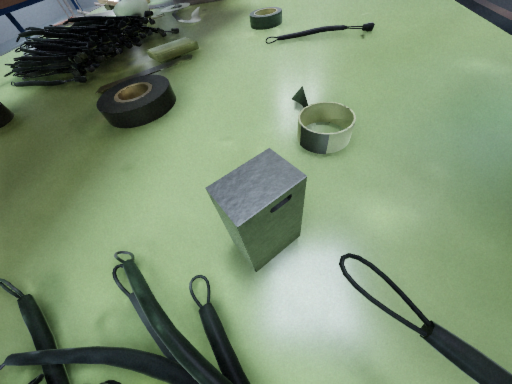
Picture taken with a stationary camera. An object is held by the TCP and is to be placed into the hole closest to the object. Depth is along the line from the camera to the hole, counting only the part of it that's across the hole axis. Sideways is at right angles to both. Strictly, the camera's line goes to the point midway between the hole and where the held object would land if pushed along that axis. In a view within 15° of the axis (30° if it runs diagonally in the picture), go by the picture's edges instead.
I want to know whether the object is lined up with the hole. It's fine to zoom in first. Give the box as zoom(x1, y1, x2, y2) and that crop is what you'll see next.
zoom(210, 84, 510, 384)
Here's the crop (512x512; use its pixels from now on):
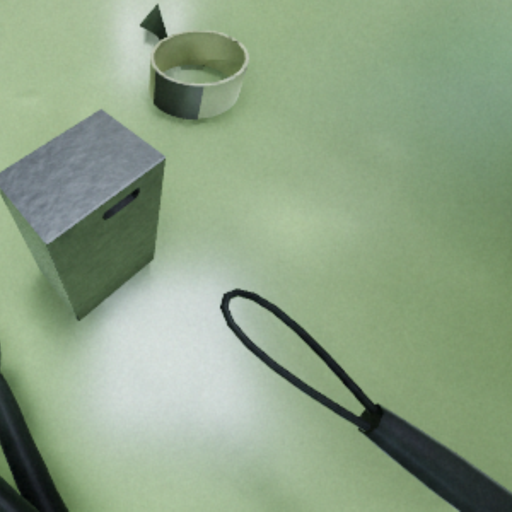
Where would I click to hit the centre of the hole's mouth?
(121, 204)
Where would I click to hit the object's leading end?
(223, 293)
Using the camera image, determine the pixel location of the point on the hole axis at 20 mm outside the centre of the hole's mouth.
(188, 266)
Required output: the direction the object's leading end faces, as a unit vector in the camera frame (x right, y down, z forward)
[-0.70, -0.59, 0.40]
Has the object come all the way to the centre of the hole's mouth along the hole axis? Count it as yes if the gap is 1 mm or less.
No
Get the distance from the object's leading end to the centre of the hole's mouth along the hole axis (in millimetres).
28.4
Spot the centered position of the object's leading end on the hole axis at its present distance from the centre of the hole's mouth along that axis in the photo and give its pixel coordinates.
(222, 297)
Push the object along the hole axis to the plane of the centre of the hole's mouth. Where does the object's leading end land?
(118, 197)
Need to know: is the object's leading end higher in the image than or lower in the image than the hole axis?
Higher
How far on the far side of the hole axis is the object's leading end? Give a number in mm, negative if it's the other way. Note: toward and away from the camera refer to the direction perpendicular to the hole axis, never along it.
-4.0
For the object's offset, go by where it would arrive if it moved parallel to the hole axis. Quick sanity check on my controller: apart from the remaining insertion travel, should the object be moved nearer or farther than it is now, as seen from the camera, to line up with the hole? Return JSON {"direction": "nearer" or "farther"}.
{"direction": "farther"}
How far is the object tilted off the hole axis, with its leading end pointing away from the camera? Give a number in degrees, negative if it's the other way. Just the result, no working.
-9
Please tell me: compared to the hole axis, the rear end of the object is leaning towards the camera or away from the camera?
Away
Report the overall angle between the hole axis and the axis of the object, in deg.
10
